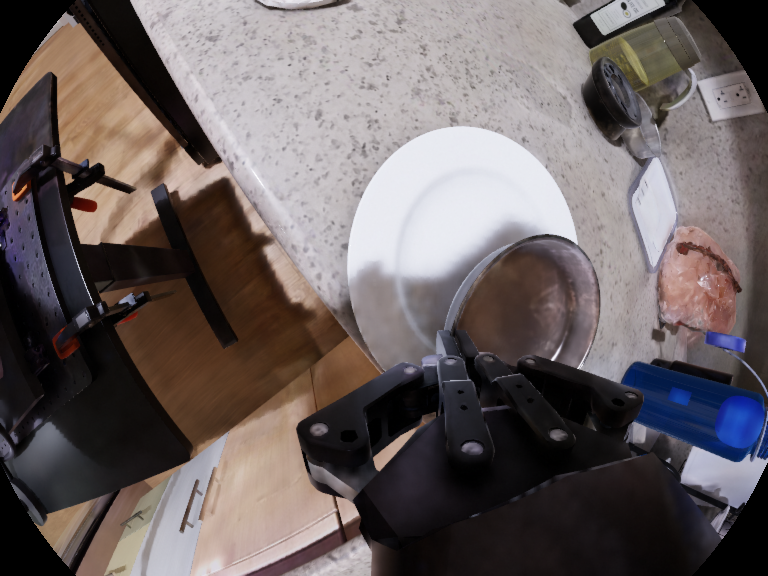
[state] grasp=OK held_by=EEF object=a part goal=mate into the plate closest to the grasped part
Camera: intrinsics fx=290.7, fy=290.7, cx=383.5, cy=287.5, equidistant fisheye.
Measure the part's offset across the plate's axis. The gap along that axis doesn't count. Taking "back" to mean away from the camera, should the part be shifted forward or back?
forward

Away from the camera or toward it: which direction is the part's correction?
Toward the camera.

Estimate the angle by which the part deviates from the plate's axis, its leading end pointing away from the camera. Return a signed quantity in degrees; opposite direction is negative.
3

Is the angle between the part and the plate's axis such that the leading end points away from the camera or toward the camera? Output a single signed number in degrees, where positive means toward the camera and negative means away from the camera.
-3

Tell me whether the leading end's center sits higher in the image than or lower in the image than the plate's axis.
Lower

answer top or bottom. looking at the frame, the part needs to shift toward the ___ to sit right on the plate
top

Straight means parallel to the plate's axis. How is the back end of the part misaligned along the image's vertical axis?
Tilted down

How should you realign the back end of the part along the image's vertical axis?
Tilt it up
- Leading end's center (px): (515, 325)
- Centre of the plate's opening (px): (495, 267)
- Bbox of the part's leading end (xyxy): [444, 246, 568, 393]
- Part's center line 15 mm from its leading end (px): (528, 332)
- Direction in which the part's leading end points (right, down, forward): [-0.21, -0.23, 0.95]
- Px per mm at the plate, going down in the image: 1.3
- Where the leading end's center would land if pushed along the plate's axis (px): (498, 320)
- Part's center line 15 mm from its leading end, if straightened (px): (529, 329)
